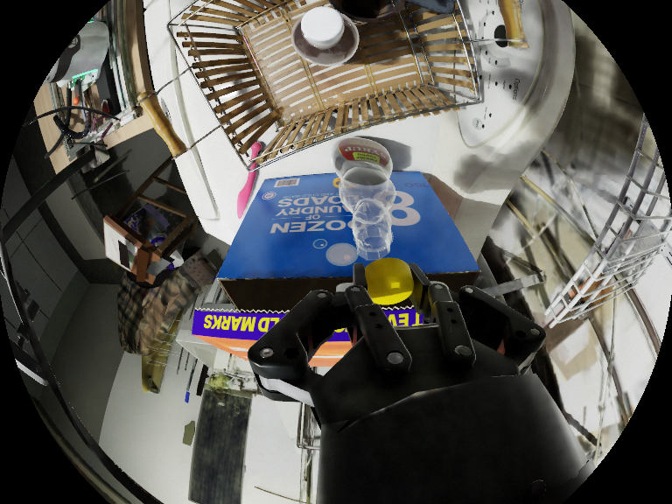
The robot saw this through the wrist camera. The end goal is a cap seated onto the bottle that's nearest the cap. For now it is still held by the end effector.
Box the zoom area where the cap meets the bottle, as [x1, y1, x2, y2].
[320, 190, 450, 320]
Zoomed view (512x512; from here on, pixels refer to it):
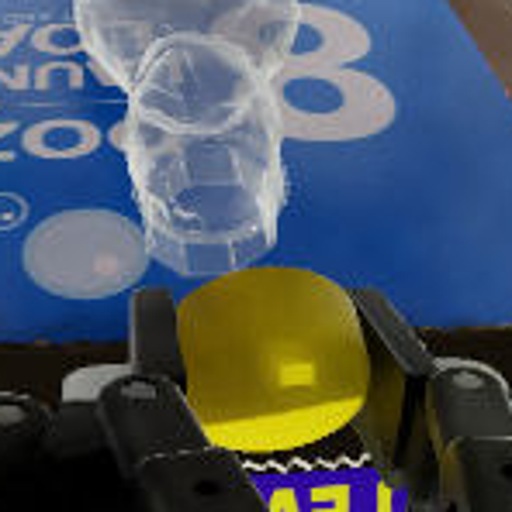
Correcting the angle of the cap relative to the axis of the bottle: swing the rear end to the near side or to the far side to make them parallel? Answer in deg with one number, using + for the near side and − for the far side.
-1
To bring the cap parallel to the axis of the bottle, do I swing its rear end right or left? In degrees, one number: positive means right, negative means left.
-1
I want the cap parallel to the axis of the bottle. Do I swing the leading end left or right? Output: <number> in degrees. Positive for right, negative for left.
1
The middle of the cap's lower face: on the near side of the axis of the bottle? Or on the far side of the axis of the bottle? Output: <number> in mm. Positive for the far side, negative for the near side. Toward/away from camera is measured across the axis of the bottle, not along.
-8.5
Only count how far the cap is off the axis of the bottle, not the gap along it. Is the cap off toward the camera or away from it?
toward
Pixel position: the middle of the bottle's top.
[211, 231]
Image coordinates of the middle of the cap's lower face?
[261, 332]
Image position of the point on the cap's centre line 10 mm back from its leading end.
[269, 375]
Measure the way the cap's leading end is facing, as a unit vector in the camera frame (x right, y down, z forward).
[0.01, -0.68, 0.73]
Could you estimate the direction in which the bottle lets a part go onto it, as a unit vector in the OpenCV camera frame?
[0.02, -0.70, 0.72]
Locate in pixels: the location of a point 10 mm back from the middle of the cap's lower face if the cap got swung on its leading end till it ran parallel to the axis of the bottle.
[268, 376]
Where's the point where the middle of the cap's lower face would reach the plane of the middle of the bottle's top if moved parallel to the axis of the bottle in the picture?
[238, 197]
